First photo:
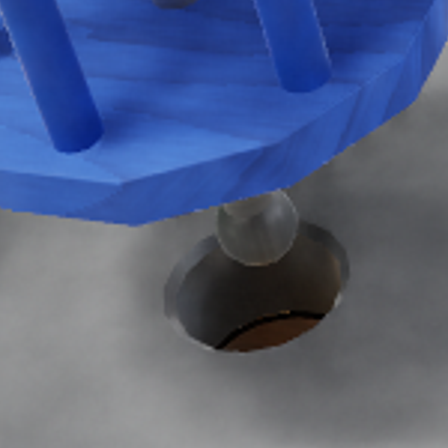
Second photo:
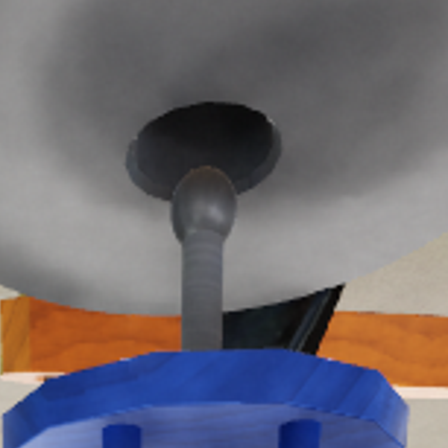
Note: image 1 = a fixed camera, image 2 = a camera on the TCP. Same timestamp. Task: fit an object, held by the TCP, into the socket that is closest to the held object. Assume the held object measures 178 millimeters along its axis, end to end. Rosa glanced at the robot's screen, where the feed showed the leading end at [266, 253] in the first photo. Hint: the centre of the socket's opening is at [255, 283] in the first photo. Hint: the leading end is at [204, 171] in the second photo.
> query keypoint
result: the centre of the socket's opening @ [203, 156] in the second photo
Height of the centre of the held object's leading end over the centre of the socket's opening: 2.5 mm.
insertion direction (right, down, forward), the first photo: [0.22, 0.84, 0.50]
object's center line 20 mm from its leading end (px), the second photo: [200, 363]
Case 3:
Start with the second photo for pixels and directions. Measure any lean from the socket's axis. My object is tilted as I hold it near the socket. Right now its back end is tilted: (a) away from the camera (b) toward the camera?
a
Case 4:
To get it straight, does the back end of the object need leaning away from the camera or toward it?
Toward the camera
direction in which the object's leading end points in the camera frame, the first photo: [0.25, 0.82, 0.51]
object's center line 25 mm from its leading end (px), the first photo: [199, 53]
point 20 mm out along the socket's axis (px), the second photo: [201, 344]
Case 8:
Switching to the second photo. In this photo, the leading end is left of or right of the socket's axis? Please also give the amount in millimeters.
0 mm
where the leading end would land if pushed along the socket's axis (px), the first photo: [271, 273]
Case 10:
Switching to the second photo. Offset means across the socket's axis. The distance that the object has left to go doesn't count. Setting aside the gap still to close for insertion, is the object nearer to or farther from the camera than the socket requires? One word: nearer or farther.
nearer
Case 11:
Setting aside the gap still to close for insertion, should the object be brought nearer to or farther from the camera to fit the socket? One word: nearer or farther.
farther
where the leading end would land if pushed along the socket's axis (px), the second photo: [204, 146]
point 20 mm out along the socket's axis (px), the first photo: [210, 124]
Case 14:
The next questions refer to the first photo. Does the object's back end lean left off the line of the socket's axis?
yes
